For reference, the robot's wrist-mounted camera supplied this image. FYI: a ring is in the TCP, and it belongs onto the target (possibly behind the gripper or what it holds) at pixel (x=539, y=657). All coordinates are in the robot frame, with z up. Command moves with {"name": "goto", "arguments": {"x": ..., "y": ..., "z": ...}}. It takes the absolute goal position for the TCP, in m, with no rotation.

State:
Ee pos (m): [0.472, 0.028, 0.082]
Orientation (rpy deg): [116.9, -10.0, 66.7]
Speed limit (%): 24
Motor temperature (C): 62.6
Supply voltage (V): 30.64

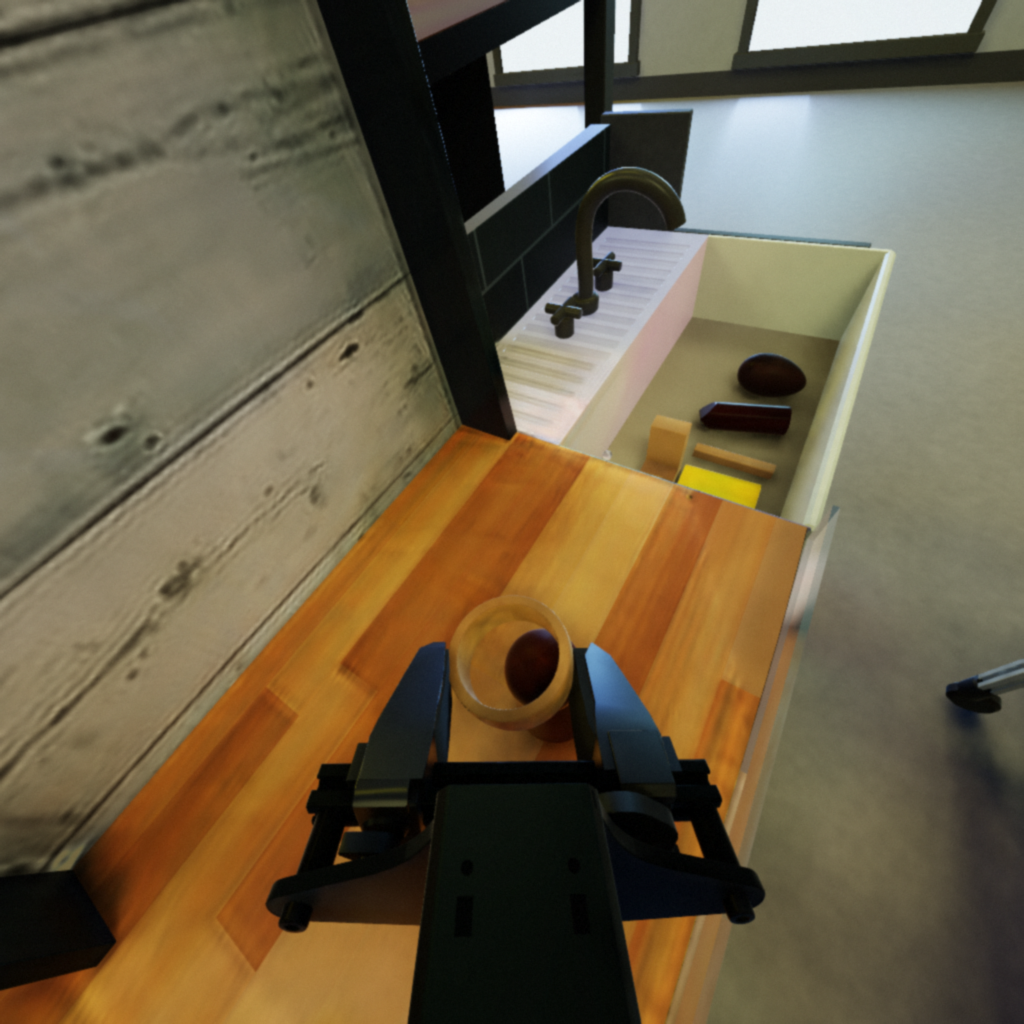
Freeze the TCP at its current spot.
{"name": "goto", "arguments": {"x": 0.472, "y": 0.028, "z": 0.082}}
